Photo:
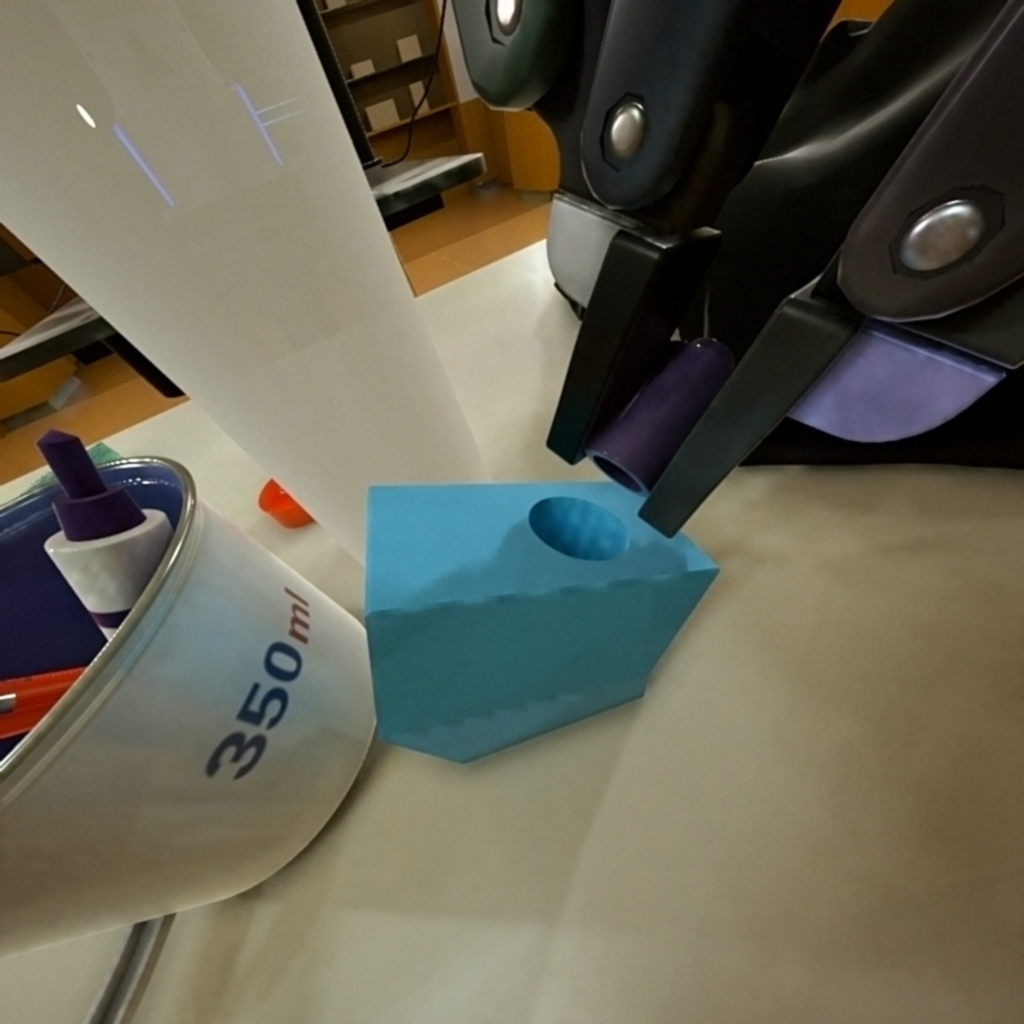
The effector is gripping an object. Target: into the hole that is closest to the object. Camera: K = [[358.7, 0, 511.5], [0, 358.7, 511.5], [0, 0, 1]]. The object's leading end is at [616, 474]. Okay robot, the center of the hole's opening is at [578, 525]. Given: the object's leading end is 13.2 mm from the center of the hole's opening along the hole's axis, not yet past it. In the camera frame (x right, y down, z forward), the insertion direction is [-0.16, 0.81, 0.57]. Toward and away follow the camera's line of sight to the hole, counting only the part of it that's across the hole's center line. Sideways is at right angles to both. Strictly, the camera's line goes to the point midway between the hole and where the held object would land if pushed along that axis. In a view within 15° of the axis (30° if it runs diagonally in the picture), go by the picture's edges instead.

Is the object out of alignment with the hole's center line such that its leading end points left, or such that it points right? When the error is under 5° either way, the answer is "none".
Left
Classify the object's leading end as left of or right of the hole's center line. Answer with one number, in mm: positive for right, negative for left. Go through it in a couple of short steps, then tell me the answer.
Leading end at [616, 474], hole at [578, 525]
Gap along the axis ≈ 13.2 mm
Pushed straight in, it lands at [596, 528]
Its miss has a component of 17.6 px right
Scale that way ≈ 4.86 px/mm
Offset = 17.6 / 4.86 = 3.6 mm
Final answer: 3.6
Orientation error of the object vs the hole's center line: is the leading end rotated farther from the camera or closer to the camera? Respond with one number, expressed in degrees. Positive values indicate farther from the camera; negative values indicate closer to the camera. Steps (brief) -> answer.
If it were straight, the object would be seen about 65° from end-on
It's seen about 102° from end-on
Its tail end leans 102 - 65 = 37° farther from the camera, so its leading end points closer to the camera
Final answer: -37
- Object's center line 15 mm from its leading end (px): [667, 411]
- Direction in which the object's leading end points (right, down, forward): [-0.62, 0.78, 0.04]
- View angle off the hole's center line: 56°
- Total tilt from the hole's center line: 41°
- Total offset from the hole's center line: 3.7 mm
